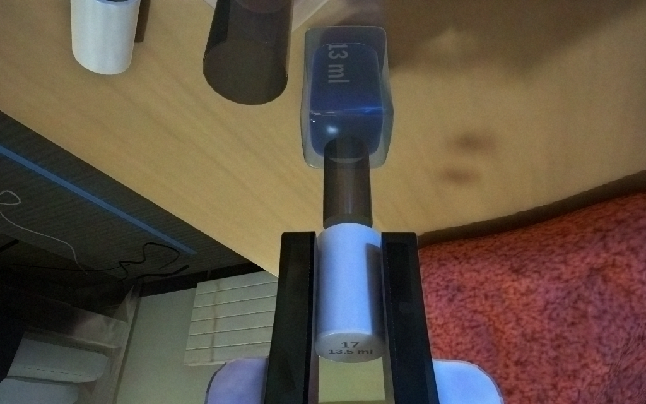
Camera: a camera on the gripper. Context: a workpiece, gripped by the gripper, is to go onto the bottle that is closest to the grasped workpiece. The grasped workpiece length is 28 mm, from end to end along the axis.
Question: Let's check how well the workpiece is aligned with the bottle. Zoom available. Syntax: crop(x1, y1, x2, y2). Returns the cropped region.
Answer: crop(210, 140, 470, 400)
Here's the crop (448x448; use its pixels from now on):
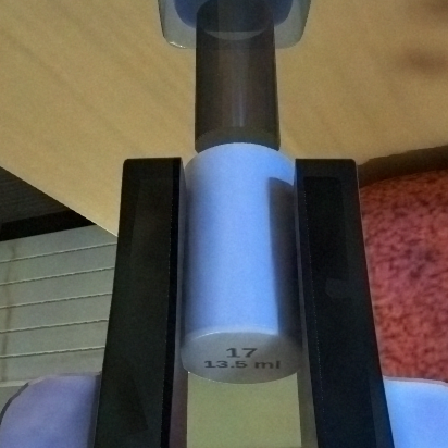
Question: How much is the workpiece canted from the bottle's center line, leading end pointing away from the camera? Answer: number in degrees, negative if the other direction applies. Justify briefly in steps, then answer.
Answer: If it were straight, the workpiece would be seen about 65° from end-on
It's seen about 53° from end-on
Its rear end leans 65 - 53 = 12° toward the camera, so its leading end points away from the camera
=> +12
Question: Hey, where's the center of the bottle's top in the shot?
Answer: (237, 147)
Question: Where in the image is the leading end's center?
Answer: (239, 179)
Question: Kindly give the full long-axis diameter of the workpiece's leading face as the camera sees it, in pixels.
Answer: 116 px
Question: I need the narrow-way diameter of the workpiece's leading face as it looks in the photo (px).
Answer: 70 px
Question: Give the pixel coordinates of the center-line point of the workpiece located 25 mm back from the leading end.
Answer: (241, 340)
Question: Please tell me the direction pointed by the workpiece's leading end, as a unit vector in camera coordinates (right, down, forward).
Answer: [0.03, -0.73, 0.69]
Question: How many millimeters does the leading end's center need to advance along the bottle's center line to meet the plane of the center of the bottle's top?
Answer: 5.6 mm
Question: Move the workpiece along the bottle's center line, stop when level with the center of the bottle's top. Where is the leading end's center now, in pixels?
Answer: (238, 146)
